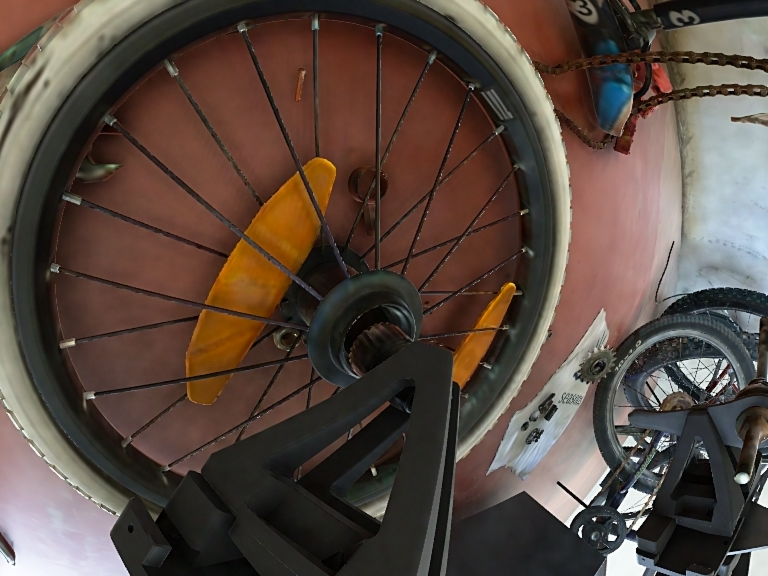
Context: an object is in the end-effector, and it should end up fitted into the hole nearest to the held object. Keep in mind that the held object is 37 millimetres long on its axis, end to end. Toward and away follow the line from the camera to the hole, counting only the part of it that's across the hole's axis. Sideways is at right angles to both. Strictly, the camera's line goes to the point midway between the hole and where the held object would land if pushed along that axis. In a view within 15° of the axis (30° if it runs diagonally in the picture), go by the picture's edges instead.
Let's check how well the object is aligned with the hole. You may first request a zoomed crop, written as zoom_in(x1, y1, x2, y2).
zoom_in(250, 280, 440, 470)
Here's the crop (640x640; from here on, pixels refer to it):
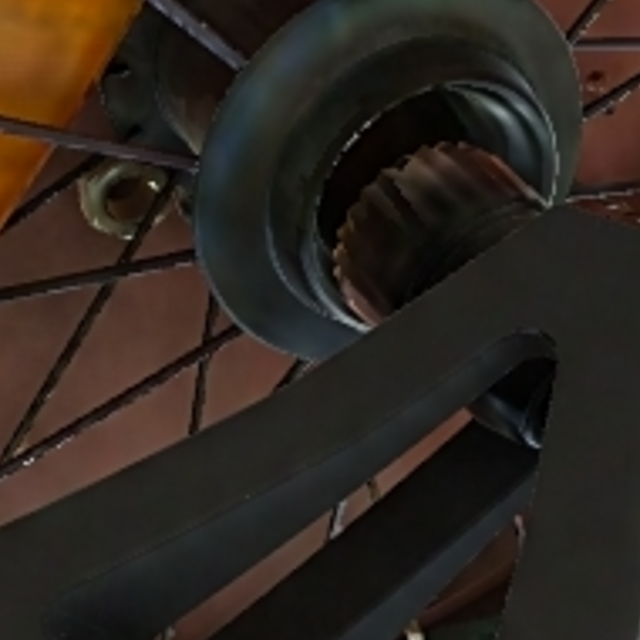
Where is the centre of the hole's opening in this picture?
[437, 210]
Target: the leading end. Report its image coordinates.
[411, 220]
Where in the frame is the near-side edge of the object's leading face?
[364, 177]
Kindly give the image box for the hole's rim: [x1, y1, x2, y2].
[315, 86, 547, 324]
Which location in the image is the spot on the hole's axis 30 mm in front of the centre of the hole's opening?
[576, 335]
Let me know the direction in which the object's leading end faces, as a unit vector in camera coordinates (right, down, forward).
[-0.60, -0.45, 0.66]
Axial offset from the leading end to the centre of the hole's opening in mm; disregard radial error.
8.1 mm
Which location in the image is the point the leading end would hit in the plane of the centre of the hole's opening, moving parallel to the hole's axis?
[379, 189]
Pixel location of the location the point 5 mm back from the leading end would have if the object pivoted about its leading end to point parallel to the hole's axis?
[432, 240]
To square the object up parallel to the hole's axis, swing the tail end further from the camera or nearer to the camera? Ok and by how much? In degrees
11° nearer
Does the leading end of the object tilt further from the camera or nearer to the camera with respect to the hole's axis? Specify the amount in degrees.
11° nearer
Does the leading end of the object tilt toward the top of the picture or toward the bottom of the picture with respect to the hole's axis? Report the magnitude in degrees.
0°
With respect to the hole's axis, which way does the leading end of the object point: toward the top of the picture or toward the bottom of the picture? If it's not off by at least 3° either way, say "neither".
neither
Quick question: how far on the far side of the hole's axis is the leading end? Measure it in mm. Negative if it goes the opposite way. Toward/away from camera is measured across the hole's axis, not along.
-9.4
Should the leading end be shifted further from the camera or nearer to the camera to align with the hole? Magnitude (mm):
9.4 mm further
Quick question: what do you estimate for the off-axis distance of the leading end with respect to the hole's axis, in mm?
9.9
